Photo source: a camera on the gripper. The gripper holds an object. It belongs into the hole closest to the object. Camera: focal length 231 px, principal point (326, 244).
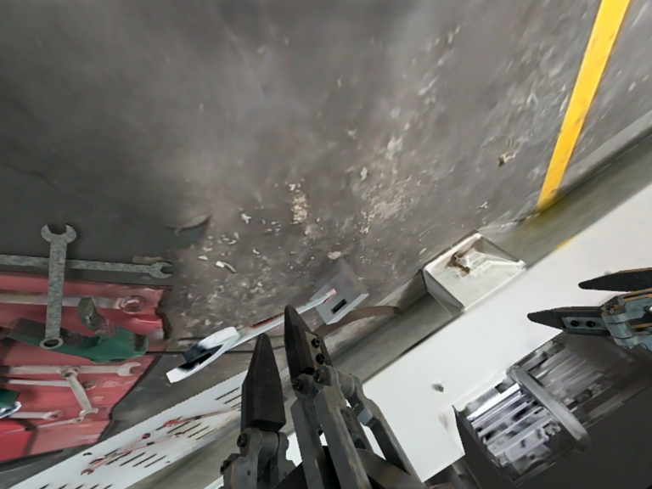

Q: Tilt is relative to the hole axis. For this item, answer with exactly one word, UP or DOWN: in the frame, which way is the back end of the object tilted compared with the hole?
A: DOWN
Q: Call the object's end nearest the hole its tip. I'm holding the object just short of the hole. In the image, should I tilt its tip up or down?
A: Down
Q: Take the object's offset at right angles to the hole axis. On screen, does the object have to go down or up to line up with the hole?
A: Down
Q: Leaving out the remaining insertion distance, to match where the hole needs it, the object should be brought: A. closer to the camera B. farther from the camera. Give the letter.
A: B
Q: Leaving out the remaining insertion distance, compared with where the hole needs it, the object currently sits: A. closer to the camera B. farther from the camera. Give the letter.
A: A
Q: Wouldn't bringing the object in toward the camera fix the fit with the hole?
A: No
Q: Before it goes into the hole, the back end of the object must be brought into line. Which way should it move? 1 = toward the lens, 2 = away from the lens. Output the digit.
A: 2
